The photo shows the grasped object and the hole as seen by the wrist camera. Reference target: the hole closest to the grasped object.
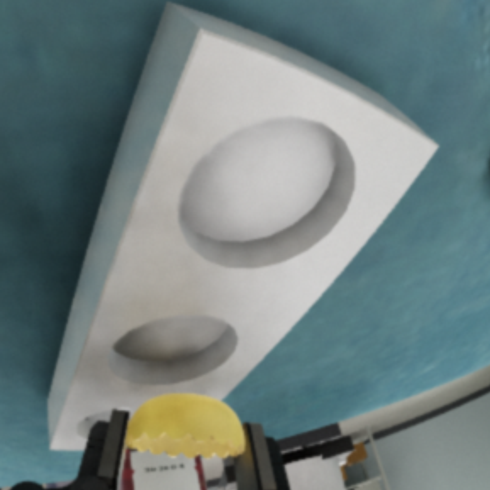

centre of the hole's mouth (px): [173, 354]
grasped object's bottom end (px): [188, 401]
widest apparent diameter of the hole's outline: 132 px
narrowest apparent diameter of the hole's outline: 66 px
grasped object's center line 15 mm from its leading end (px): [185, 438]
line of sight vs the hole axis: 60°

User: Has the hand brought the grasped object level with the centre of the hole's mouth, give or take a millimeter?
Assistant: no
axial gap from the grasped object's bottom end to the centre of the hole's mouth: 12.6 mm
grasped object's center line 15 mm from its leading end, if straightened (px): [195, 436]
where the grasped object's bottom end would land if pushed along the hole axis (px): [182, 374]

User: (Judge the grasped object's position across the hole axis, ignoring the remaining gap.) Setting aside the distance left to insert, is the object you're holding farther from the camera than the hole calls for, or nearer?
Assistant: Farther

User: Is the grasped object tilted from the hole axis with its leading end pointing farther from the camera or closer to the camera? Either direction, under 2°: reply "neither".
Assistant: closer

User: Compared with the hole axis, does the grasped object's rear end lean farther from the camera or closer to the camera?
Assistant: farther
